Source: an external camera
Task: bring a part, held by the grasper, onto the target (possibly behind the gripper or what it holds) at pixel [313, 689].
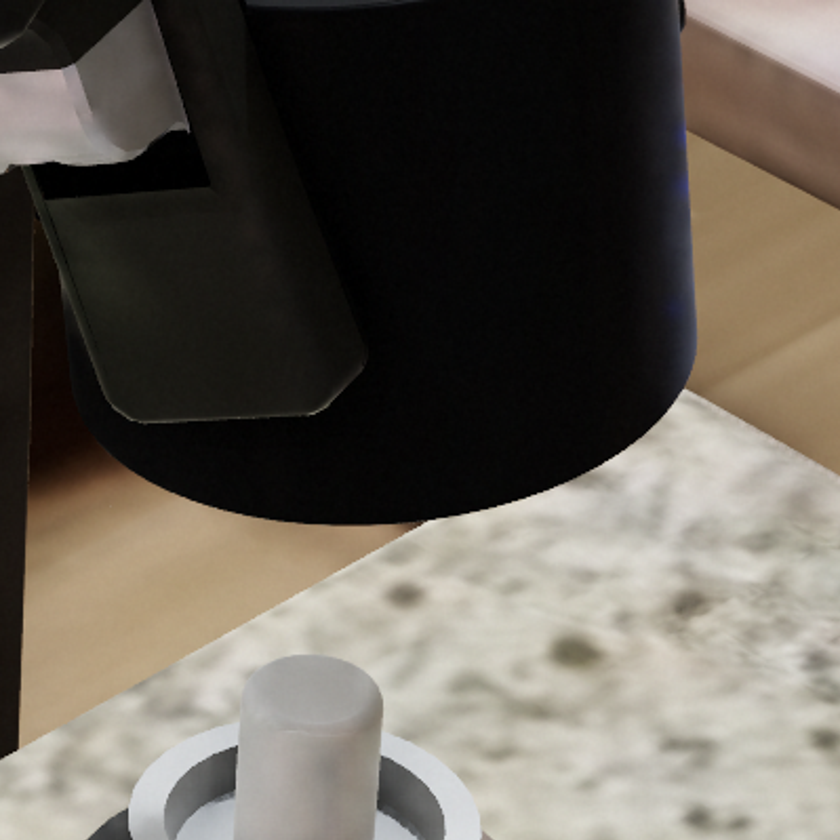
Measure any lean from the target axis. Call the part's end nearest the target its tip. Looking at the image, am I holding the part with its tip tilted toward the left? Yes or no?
No

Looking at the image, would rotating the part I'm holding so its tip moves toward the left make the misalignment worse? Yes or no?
No

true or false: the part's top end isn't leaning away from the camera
false

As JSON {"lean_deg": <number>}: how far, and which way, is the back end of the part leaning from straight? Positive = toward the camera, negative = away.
{"lean_deg": -2}

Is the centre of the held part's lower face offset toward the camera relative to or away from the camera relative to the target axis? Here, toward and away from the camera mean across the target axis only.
Away
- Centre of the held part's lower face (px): [383, 355]
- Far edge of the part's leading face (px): [394, 192]
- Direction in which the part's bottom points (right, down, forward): [0.09, 0.82, 0.57]
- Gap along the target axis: 32 mm
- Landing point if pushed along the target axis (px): [361, 671]
